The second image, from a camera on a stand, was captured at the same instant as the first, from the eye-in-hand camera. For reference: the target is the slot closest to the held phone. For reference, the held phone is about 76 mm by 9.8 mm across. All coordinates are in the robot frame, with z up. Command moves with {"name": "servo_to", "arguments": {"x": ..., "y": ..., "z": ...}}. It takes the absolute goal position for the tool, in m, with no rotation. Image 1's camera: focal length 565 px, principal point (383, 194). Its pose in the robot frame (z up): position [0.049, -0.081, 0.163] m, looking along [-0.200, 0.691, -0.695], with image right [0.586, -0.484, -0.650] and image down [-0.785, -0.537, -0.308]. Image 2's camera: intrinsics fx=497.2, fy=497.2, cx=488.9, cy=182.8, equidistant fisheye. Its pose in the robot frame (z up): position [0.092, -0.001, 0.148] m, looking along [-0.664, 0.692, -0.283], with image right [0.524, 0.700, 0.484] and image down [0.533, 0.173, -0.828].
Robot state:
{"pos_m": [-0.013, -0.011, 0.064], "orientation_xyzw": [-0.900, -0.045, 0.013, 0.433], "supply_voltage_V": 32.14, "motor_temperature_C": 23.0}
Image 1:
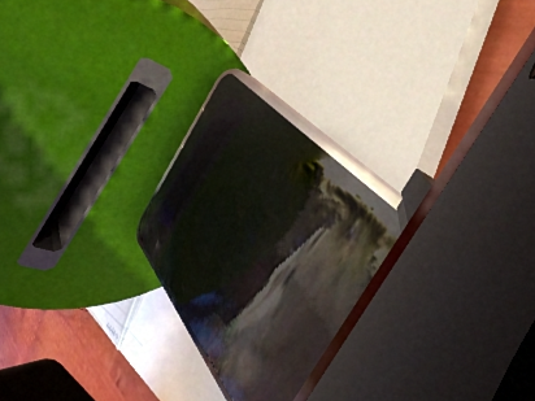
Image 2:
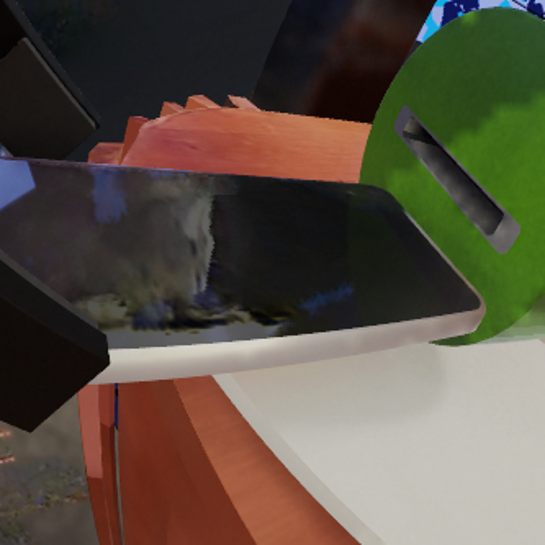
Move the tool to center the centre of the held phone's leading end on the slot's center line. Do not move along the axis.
{"name": "servo_to", "arguments": {"x": -0.037, "y": -0.011, "z": 0.087}}
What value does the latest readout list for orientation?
[-0.900, -0.045, 0.013, 0.433]
